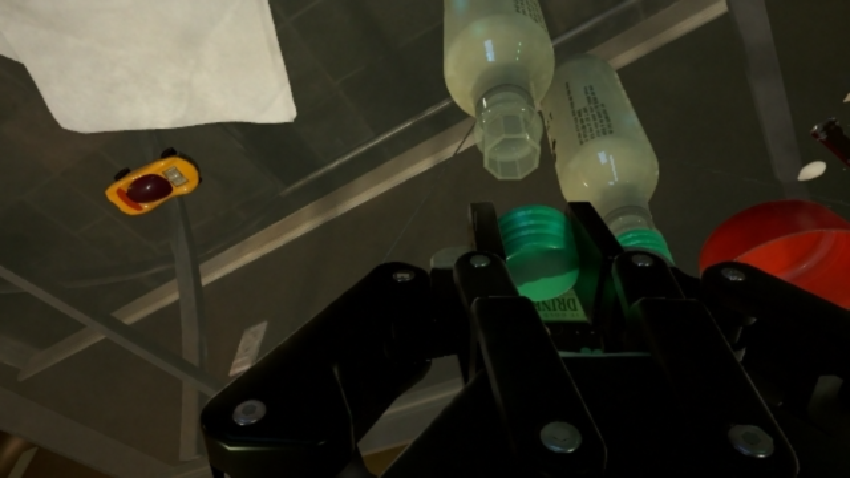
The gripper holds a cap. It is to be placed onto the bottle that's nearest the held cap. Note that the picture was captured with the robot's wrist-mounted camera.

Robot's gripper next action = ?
Shift the cap 1.9 mm left and 6.5 mm to the near side. Then slide it straight on.

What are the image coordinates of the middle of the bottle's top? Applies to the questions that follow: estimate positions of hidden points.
(511, 157)

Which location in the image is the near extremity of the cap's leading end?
(525, 204)

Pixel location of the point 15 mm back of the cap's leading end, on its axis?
(535, 270)

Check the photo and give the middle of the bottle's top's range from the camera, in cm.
19.1 cm

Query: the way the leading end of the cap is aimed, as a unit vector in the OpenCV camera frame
[0.02, -0.71, 0.71]

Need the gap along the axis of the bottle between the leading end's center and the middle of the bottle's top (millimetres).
32.6 mm

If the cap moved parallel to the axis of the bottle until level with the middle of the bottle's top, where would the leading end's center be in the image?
(519, 171)

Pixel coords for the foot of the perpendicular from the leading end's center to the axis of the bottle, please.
(521, 220)
